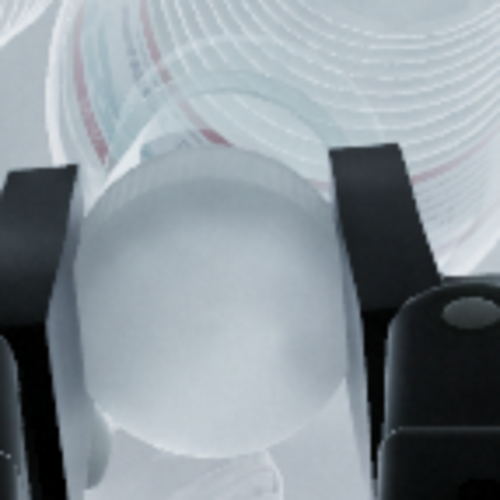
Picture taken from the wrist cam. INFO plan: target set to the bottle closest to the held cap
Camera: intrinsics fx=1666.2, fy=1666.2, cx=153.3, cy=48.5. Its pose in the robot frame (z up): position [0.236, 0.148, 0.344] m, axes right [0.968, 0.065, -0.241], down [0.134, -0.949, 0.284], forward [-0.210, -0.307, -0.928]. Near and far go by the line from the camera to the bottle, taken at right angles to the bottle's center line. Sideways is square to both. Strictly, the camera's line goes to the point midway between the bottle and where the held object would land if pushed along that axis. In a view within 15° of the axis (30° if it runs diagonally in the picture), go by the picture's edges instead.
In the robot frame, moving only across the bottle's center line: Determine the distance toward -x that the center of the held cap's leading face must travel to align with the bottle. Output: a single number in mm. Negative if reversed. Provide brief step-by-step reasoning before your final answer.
Move to the right ≈ -2.0 mm, along [0.94, -0.35, 0.00]
Move away from the viewer ≈ -1.3 mm, along [-0.35, -0.94, 0.00]
x: -2.0 × 0.94 + -1.3 × -0.35 = -1.4 mm
=> 1.4
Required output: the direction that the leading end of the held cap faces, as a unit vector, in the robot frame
[-0.20, -0.11, -0.97]
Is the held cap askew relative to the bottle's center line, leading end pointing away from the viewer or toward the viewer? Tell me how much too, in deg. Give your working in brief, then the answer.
Leading end at [211, 282]
10 mm back along its center line: [211, 318]
If it were straight, that would be at [188, 327]
The difference has a component of 17.1 px toward the viewer
At about 9.66 px/mm, that's 17.1 / 9.66 = 1.8 mm
Its rear end leans asin(1.8 / 10) = 10° that way, so its leading end points away from the viewer
=> 10° away
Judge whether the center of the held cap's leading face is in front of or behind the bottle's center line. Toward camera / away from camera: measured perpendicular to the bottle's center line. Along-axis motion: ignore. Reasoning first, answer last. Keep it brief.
Leading end at [211, 282], bottle at [231, 200]
Gap along the axis ≈ 16.1 mm
Pushed straight on, it lands at [243, 219]
Its miss has a component of 10.8 px away from the viewer
Scale that way ≈ 8.56 px/mm
Offset = 10.8 / 8.56 = 1.3 mm
=> behind
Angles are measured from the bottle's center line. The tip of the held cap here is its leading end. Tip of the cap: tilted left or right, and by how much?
Left by 8°
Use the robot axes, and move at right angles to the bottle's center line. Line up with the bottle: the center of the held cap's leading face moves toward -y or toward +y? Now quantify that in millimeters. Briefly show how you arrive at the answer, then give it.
Move to the right ≈ -2.0 mm, along [0.94, -0.35, 0.00]
Move away from the viewer ≈ -1.3 mm, along [-0.35, -0.94, 0.00]
y: -2.0 × -0.35 + -1.3 × -0.94 = 1.9 mm
=> 1.9 mm +y
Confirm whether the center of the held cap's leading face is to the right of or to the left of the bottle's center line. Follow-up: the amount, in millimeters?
2.0 mm right
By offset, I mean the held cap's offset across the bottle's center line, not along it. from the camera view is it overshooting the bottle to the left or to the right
to the right
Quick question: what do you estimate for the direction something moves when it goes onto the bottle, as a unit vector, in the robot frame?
[0.00, 0.00, -1.00]
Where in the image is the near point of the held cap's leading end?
[272, 157]
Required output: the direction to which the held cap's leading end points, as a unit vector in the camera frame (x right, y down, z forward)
[0.03, -0.19, 0.98]
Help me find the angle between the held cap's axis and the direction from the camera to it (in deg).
19
